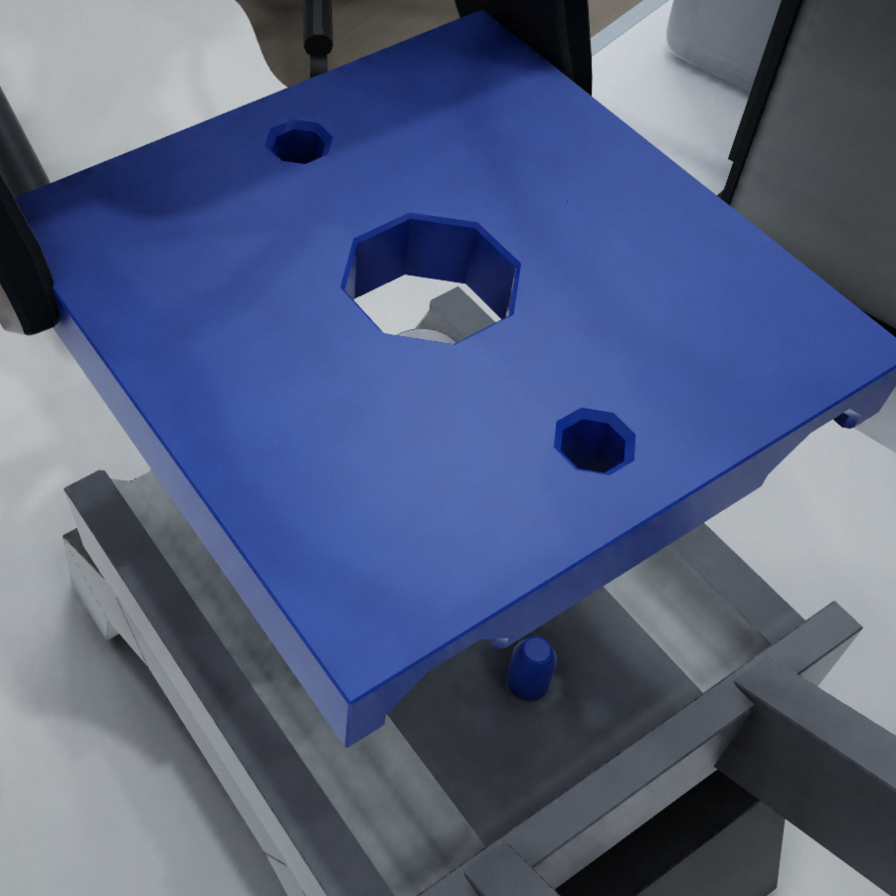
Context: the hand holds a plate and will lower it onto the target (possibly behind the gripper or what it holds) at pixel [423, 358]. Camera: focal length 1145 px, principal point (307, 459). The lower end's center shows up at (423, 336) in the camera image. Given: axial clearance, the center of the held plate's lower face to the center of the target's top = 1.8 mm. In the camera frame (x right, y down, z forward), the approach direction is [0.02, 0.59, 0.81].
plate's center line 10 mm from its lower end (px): (429, 287)
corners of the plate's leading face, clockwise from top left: (10, 267), (473, 71), (879, 412), (346, 749)
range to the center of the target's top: 16.6 cm
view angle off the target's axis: 41°
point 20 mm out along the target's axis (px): (432, 256)
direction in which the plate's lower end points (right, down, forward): [0.00, 0.58, 0.81]
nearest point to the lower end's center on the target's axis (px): (424, 350)
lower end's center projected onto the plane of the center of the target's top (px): (423, 344)

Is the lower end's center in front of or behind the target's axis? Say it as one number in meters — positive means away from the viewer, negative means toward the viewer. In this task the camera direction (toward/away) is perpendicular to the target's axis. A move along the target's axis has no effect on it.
0.0027

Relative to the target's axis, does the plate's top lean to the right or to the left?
right

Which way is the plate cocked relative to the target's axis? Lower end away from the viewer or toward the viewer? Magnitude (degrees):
1° away

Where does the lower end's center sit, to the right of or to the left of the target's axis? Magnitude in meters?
0.0003 m left
